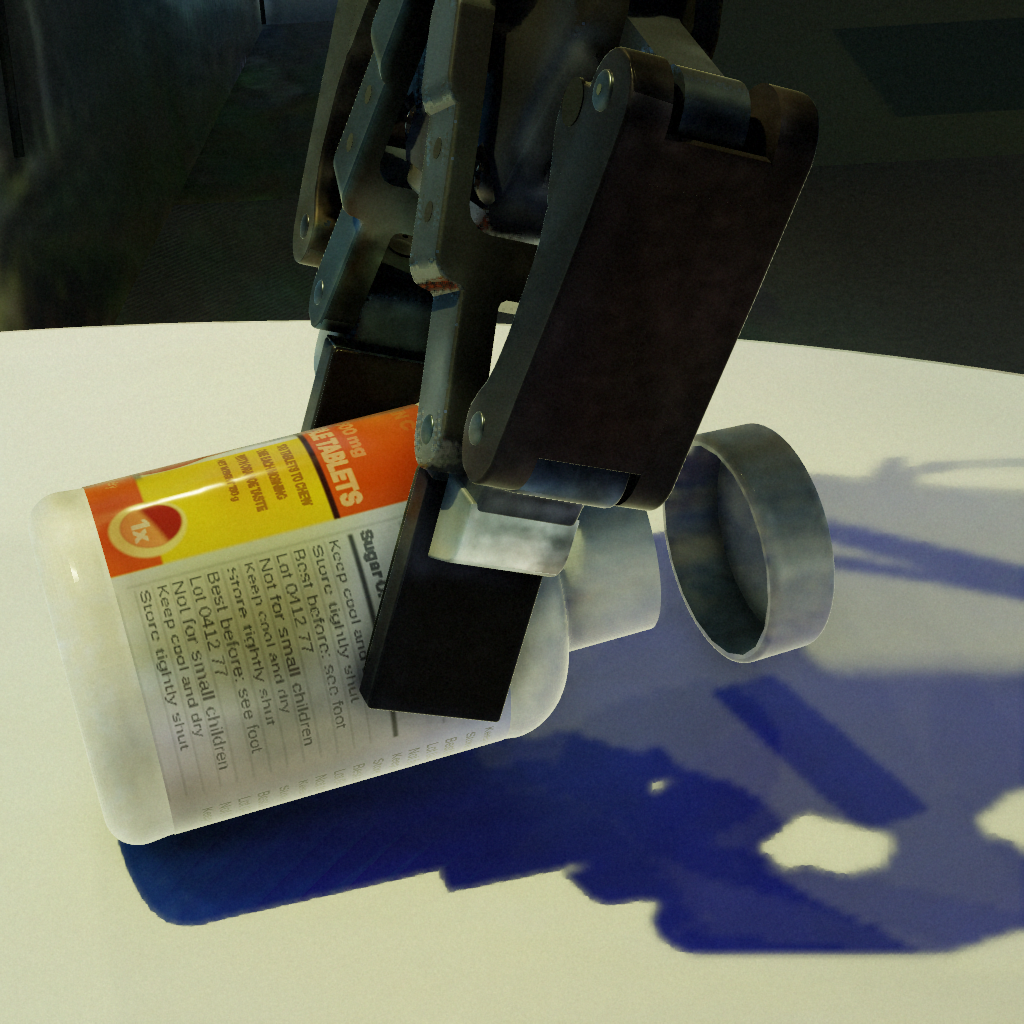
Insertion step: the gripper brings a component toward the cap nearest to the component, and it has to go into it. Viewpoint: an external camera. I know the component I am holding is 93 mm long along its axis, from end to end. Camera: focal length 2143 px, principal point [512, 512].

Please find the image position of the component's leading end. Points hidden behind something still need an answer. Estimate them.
[621, 527]

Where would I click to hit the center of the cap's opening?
[714, 550]

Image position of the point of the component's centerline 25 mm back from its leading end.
[478, 566]

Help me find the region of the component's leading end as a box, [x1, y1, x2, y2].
[585, 425, 660, 628]

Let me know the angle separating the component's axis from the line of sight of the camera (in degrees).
75

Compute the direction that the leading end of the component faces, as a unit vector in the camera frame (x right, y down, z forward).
[0.95, -0.25, 0.21]

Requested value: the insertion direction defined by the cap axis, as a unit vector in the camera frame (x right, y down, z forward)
[0.92, -0.22, 0.34]

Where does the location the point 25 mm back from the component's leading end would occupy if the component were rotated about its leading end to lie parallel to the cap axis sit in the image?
[482, 561]

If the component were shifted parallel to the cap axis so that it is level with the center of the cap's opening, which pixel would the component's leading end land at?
[718, 503]

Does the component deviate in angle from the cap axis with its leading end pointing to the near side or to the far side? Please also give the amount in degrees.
8° to the near side

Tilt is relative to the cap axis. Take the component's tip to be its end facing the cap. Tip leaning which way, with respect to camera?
Toward the camera.

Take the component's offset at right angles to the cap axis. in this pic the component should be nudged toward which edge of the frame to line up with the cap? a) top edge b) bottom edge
b

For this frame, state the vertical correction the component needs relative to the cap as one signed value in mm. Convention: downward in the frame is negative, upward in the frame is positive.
-7.5 mm

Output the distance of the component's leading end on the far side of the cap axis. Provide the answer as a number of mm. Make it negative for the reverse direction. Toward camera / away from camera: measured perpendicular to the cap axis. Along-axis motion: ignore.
-6.2

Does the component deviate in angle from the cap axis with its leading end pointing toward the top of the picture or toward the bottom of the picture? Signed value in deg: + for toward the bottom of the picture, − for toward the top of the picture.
-1

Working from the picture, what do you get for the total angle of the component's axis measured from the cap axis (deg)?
8
